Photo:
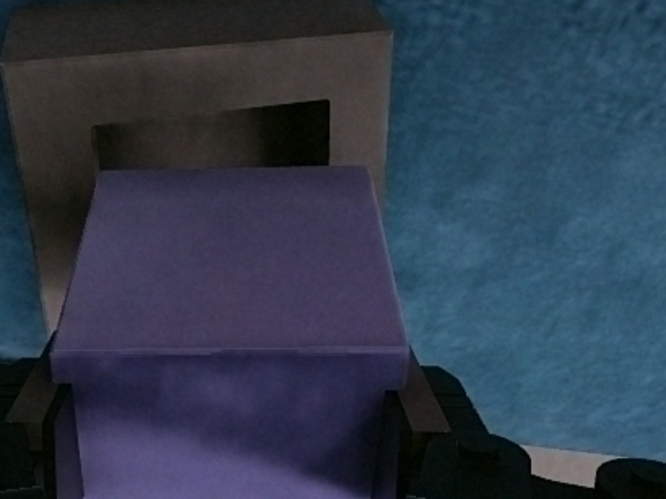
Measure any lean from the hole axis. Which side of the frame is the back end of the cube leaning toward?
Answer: Left
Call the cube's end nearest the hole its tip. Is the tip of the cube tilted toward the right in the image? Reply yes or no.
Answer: yes
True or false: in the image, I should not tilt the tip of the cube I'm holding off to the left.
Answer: False
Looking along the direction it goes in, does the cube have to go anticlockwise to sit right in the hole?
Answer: Yes
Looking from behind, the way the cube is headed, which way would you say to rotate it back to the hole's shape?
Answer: Counterclockwise.
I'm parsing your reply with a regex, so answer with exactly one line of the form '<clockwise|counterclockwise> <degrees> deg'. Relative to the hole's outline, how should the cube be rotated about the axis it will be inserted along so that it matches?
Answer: counterclockwise 1.8 deg
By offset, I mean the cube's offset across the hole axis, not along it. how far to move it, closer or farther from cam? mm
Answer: farther, 5.9 mm
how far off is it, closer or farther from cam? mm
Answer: closer, 5.9 mm
